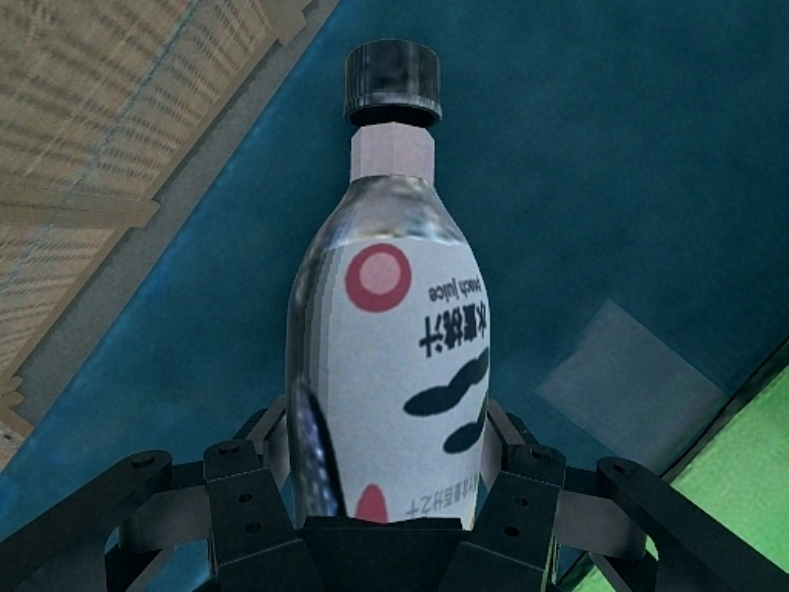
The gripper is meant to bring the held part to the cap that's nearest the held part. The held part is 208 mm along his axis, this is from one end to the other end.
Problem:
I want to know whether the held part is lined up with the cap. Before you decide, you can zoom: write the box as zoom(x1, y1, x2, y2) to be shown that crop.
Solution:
zoom(150, 70, 600, 520)
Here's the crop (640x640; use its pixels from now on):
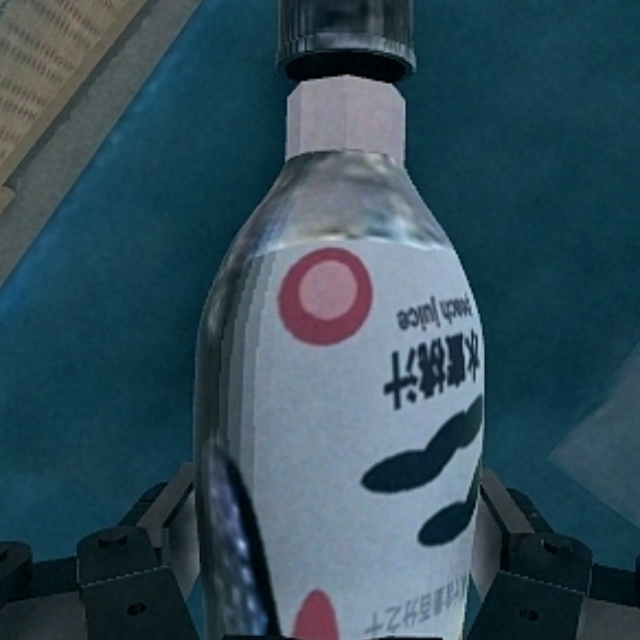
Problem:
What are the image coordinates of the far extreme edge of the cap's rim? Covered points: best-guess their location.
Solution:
[345, 89]
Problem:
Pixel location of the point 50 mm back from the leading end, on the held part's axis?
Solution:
[341, 309]
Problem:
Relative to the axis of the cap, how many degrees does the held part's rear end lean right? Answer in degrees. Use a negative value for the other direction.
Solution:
-1
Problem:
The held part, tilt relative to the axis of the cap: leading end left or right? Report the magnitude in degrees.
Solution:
right, 1°
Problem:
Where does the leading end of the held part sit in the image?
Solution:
[346, 99]
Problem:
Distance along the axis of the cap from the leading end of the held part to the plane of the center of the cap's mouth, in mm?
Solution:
7 mm
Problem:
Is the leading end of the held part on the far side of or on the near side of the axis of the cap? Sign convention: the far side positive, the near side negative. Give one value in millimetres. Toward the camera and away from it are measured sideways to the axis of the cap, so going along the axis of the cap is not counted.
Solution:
-3
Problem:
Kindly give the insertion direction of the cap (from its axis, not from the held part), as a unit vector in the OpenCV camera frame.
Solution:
[0.01, -0.99, -0.12]
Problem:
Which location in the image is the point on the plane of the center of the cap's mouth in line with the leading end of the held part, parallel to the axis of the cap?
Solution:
[346, 68]
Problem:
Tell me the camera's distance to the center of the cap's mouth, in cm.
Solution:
15.0 cm
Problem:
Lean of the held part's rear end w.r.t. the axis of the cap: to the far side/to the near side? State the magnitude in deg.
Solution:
near side, 5°
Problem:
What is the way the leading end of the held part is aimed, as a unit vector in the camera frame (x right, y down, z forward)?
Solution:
[0.02, -1.00, -0.03]
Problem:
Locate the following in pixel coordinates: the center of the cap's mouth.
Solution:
[345, 72]
